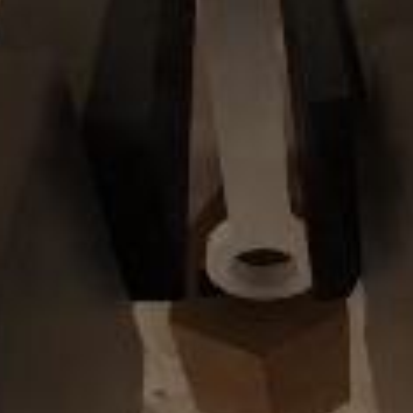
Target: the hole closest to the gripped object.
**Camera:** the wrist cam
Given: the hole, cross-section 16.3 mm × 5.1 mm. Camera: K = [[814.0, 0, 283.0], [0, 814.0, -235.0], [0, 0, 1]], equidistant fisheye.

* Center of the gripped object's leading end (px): (267, 289)
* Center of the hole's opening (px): (255, 279)
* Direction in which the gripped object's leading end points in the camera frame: [0.05, 0.95, 0.32]
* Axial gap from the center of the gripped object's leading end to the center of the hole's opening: 2 mm
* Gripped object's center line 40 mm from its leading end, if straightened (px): (238, 70)
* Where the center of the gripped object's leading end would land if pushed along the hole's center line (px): (268, 297)

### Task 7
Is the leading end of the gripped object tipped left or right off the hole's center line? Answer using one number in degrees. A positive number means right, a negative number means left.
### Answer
-0.7

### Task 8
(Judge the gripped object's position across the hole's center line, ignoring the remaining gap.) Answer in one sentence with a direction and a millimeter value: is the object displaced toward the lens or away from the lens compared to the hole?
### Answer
It is displaced 4 mm toward the lens.

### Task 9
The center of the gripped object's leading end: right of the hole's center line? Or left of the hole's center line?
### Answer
Right

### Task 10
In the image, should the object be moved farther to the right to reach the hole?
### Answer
No
